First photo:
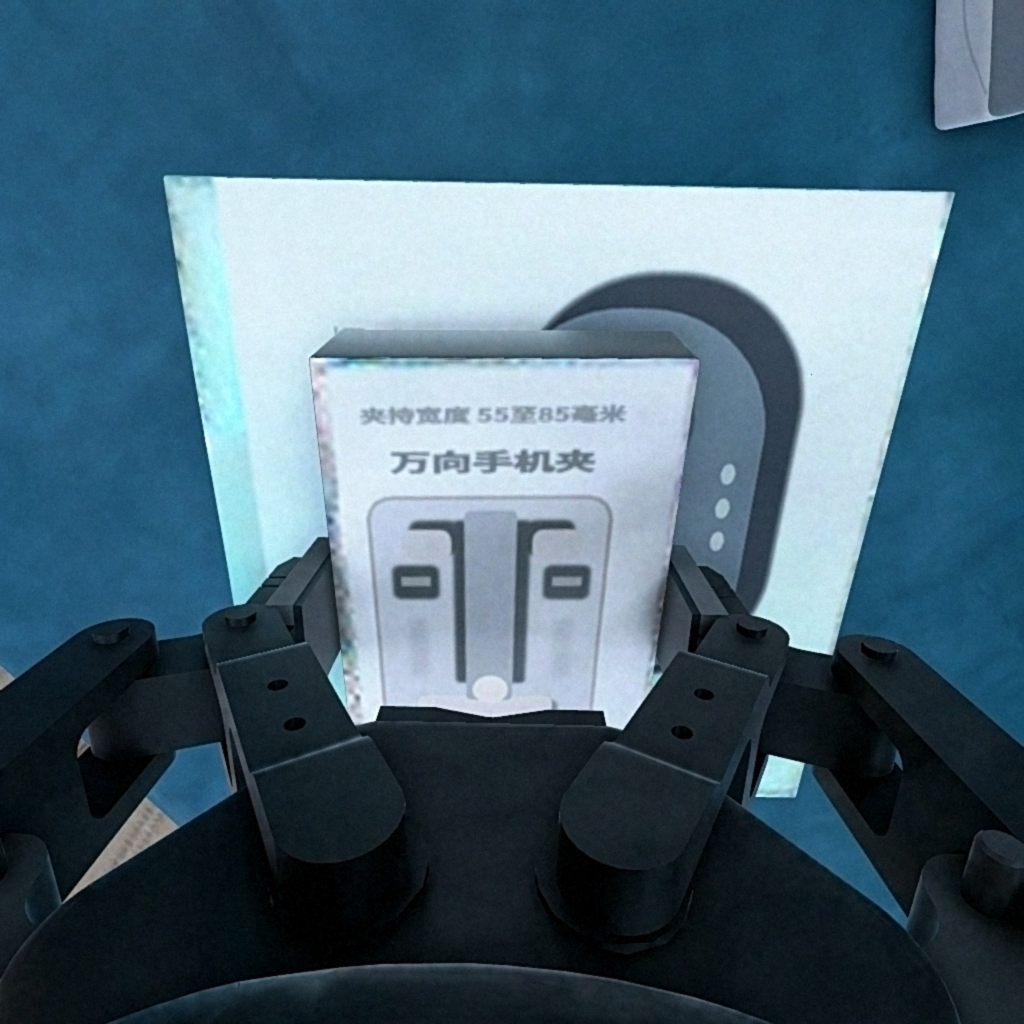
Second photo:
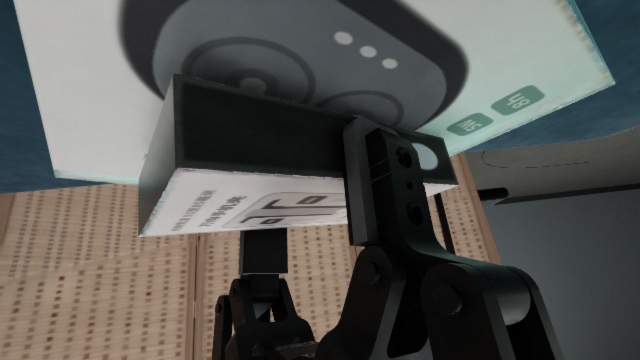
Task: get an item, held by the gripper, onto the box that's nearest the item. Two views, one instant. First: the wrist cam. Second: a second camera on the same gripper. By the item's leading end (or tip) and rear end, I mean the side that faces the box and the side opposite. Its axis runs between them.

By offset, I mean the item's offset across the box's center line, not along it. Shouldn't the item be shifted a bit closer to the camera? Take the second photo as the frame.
Yes

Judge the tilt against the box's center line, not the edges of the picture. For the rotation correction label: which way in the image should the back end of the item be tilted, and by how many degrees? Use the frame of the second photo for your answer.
Left, 4°

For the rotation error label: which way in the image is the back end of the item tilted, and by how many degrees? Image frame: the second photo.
Right, 4°

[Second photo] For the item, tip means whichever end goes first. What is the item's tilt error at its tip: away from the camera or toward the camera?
The tip is off by 2° toward the camera.

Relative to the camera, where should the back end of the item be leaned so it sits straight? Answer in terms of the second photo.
Toward the camera

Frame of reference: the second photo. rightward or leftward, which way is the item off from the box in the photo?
leftward

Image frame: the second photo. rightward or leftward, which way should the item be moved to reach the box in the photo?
rightward
